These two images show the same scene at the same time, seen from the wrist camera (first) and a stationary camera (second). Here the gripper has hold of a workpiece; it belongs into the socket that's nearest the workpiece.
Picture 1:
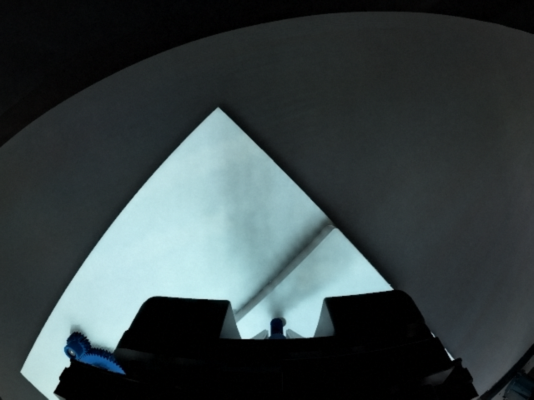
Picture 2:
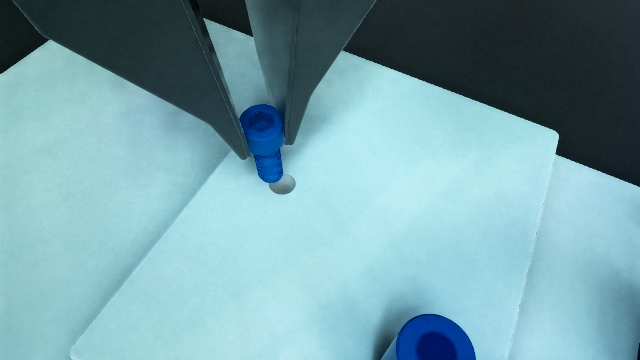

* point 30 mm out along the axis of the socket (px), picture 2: (283, 121)
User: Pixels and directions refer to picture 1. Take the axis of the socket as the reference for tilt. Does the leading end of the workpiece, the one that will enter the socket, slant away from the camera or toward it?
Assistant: toward
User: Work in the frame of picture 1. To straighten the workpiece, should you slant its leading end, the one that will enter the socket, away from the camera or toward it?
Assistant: away
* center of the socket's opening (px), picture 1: (280, 322)
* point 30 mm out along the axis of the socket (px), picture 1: (287, 347)
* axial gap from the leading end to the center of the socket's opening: 3.5 mm
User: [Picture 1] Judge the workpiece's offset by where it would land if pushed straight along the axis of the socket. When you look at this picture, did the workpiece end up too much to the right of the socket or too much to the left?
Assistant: left
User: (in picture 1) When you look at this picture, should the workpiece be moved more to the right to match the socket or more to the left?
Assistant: right
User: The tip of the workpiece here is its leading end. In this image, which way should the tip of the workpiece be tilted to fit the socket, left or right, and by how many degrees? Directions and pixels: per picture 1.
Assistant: Left, 8 degrees
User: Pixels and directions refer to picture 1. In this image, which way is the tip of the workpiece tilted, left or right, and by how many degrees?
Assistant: Right, 8 degrees
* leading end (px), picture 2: (270, 172)
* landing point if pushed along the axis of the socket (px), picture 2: (270, 179)
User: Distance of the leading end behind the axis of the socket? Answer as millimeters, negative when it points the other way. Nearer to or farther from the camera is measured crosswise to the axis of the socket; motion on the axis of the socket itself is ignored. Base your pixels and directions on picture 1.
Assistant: -3.3
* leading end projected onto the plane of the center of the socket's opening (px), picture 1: (275, 319)
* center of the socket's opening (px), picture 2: (282, 183)
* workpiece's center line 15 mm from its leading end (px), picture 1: (276, 335)
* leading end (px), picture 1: (276, 322)
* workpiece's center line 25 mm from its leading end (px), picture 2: (261, 128)
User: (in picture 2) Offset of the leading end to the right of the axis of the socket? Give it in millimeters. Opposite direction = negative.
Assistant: -3.8
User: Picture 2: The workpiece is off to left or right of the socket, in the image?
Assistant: Left
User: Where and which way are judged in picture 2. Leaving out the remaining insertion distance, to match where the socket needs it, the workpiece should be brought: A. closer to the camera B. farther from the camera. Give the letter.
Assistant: A
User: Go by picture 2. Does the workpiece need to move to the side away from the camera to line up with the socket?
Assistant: No
